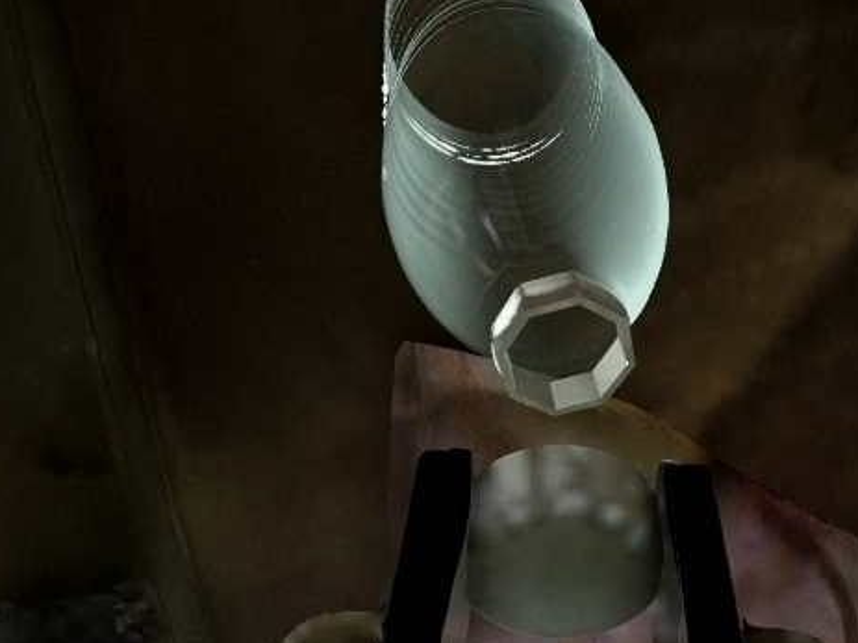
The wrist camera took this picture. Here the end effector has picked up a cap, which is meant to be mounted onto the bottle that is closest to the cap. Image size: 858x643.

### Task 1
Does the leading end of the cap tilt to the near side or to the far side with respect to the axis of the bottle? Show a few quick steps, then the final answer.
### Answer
Leading end at (559, 519)
10 mm back along its center line: (560, 571)
If it were straight, that would be at (569, 571)
The difference has a component of 1.3 px to the near side
At about 4.53 px/mm, that's 1.3 / 4.53 = 0.3 mm
Its tail end leans asin(0.3 / 10) = 2° that way, so its leading end points to the far side
Answer: Far side

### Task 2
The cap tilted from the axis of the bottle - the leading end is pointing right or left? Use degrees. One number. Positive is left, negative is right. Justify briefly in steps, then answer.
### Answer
Leading end at (559, 519)
10 mm back along its center line: (560, 571)
If it were straight, that would be at (569, 571)
The difference has a component of 9.3 px left
At about 7.21 px/mm, that's 9.3 / 7.21 = 1.3 mm
Its tail end leans asin(1.3 / 10) = 7° that way, so its leading end points right
Answer: -7

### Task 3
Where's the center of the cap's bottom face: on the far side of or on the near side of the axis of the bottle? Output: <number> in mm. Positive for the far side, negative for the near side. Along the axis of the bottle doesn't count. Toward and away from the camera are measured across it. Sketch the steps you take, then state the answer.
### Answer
Leading end at (559, 519), bottle at (566, 360)
Gap along the axis ≈ 32.5 mm
Pushed straight on, it lands at (534, 385)
Its miss has a component of 17.4 px to the far side
Scale that way ≈ 4.69 px/mm
Offset = 17.4 / 4.69 = 3.7 mm
Answer: 3.7
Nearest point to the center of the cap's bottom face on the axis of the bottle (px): (598, 492)
